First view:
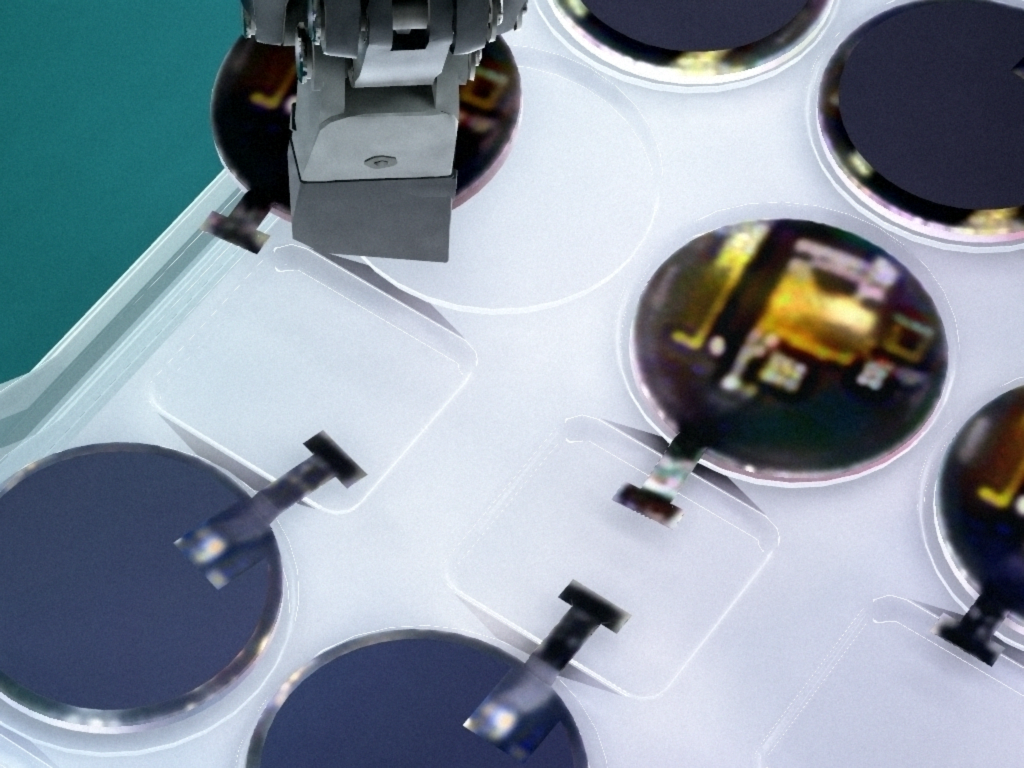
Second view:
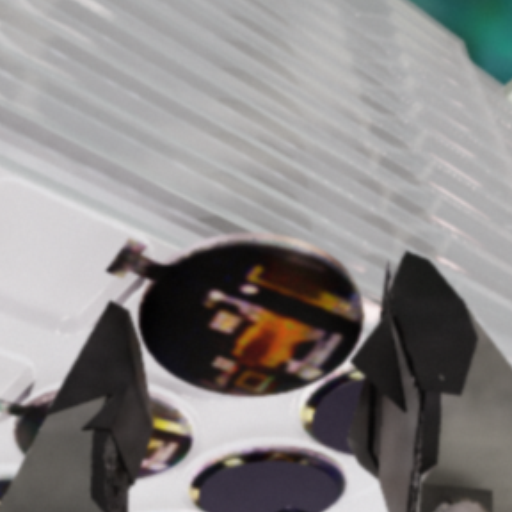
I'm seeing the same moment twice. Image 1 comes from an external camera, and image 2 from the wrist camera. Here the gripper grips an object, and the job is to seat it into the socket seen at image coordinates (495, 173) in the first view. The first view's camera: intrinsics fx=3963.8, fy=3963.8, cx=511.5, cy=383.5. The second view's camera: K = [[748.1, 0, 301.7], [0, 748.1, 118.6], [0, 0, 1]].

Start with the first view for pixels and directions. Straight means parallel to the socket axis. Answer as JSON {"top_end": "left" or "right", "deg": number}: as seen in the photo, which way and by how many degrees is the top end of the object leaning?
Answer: {"top_end": "left", "deg": 5}
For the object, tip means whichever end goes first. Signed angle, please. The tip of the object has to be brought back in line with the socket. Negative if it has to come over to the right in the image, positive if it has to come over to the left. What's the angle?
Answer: 5°
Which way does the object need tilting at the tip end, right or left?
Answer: Left
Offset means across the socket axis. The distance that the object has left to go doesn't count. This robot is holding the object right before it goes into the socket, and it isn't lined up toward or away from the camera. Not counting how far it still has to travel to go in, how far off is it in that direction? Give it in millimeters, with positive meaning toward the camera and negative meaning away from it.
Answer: -6 mm
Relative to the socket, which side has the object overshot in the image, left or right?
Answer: Left
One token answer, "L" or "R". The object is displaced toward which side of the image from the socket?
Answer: L
